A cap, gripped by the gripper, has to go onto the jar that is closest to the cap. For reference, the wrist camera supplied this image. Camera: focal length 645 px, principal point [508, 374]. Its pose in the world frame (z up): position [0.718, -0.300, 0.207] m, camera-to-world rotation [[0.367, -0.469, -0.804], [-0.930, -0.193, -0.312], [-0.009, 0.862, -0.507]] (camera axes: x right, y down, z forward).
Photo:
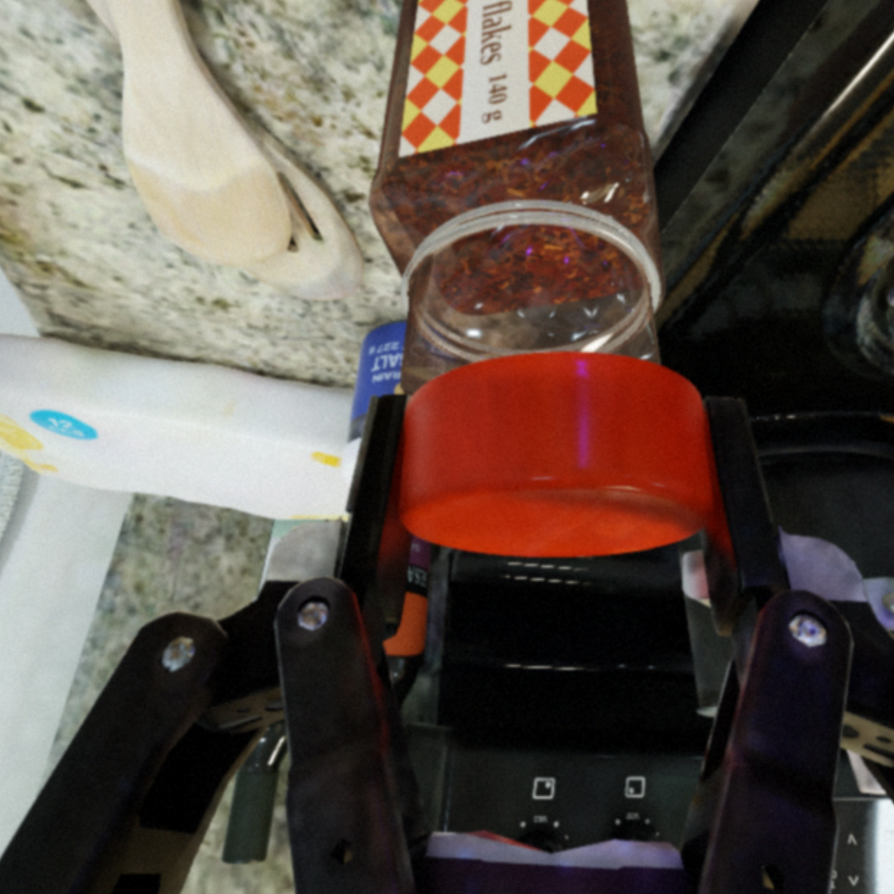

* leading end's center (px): [551, 416]
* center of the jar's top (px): [530, 391]
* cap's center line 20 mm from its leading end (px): [553, 518]
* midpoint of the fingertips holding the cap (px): [554, 409]
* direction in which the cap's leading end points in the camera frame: [0.01, -0.90, 0.44]
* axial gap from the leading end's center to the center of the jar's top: 0.44 cm
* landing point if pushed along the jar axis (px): [551, 396]
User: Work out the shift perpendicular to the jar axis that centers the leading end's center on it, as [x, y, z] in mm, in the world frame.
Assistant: [0.5, 4.7, 0.0]
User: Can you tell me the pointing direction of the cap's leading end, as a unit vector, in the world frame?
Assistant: [0.07, 0.02, -1.00]
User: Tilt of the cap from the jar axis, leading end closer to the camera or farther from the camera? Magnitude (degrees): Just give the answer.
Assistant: closer, 4°
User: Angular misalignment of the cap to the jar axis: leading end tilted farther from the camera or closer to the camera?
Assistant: closer
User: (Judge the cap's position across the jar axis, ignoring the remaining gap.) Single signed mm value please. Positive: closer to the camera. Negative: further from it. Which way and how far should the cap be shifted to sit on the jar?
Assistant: 2.4
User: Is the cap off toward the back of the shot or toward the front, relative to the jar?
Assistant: Toward the back
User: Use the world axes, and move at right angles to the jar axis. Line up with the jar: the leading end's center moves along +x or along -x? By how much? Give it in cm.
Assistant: +x, 0.05 cm
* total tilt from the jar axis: 4°
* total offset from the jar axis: 0.47 cm
